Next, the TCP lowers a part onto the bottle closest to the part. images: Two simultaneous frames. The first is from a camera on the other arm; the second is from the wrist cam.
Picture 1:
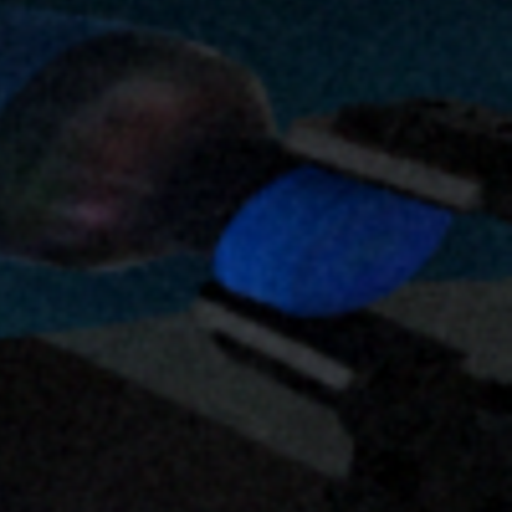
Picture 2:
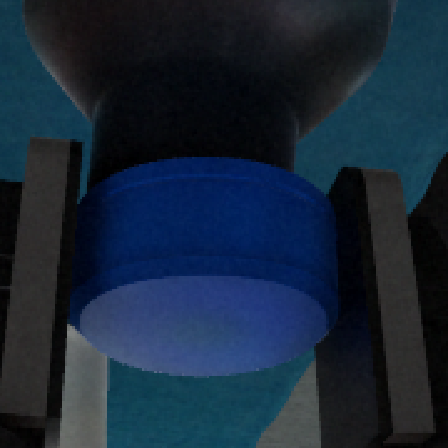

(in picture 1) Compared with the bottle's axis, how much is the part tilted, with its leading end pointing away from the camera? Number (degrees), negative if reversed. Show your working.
If it were straight, the part would be seen about 53° from end-on
It's seen about 56° from end-on
Its tail end leans 56 - 53 = 3° further from the camera, so its leading end points nearer to the camera
Final answer: -3
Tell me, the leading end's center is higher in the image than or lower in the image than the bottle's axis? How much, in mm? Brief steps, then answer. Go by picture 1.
Leading end at (300, 224), bottle at (278, 211)
Gap along the axis ≈ 3.3 mm
Pushed straight on, it lands at (284, 219)
Its miss has a component of 6.5 px toward the bottom of the picture
Scale that way ≈ 5.41 px/mm
Offset = 6.5 / 5.41 = 1.2 mm
Final answer: Lower, 1.2 mm
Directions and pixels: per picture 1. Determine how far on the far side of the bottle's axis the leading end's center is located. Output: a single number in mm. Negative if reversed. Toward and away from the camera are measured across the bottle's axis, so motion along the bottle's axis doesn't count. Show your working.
Picture 1: leading end at (300, 224), bottle at (278, 211)
Picture 2: leading end at (204, 227), bottle at (186, 212)
Let g be the gap along the axis, d the offset away from picture 1's camera, and s the offset downward in picture 1
s ≈ 1.2 mm
In picture 1 it looks 4.4 mm out along the axis: 0.79 g + 0.61 d = 4.4
In picture 2 it looks 1.7 mm out along the axis: 0.85 g - 0.46 d + 0.25 s = 1.7
Solving: g = 3.3 mm, d = 3.0 mm
Final answer: +3.0
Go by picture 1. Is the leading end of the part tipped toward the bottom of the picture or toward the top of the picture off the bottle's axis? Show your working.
Leading end at (300, 224)
10 mm back along its center line: (348, 243)
If it were straight, that would be at (349, 239)
The difference has a component of 4.0 px toward the bottom of the picture
At about 5.69 px/mm, that's 4.0 / 5.69 = 0.7 mm
Its tail end leans asin(0.7 / 10) = 4° that way, so its leading end points toward the top of the picture
Final answer: Up
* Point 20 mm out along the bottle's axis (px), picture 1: (378, 242)
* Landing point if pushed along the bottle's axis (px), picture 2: (205, 206)
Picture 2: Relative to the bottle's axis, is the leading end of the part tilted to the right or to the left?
Left
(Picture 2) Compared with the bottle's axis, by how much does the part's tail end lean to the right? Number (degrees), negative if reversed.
+5
